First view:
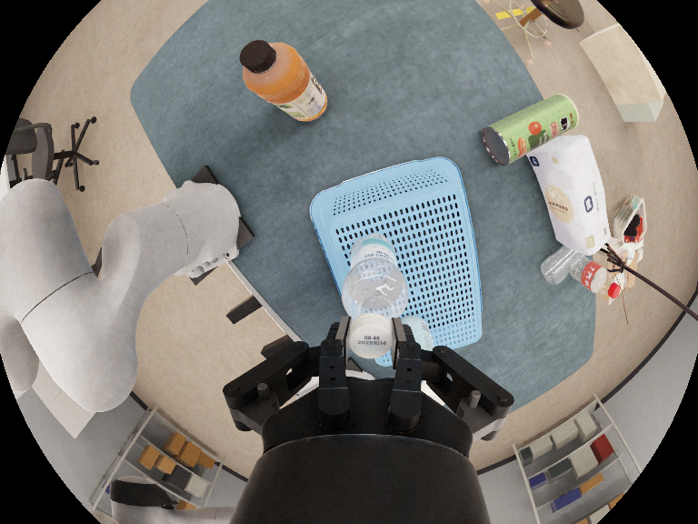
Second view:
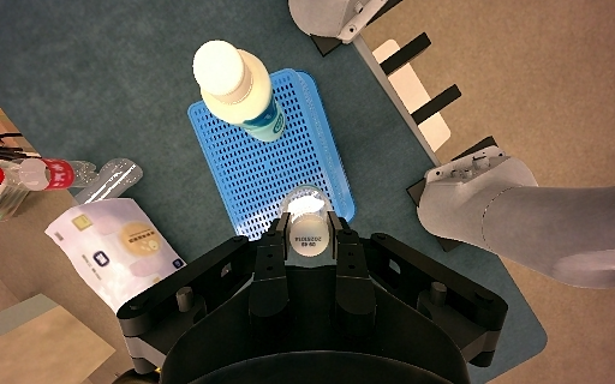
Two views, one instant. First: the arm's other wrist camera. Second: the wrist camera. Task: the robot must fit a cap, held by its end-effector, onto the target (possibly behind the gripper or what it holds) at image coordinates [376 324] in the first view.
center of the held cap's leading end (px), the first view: [370, 330]
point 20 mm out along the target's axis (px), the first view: [376, 341]
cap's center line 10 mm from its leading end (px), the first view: [370, 339]
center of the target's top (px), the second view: [304, 227]
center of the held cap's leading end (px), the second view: [309, 230]
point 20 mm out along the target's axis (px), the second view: [303, 235]
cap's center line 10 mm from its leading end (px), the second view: [309, 235]
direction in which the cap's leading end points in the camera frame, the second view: [0.00, -0.15, 0.99]
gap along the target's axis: 8.7 mm
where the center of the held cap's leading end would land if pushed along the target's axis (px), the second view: [309, 227]
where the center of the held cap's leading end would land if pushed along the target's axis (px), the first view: [370, 323]
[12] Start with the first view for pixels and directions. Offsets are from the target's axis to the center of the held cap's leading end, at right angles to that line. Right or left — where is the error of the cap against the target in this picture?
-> Left
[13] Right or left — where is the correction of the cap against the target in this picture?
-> Right
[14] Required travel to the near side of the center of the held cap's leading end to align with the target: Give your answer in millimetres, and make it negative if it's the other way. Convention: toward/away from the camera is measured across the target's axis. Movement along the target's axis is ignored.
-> -0.4
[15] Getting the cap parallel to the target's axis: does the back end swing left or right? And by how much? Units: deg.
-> 0°
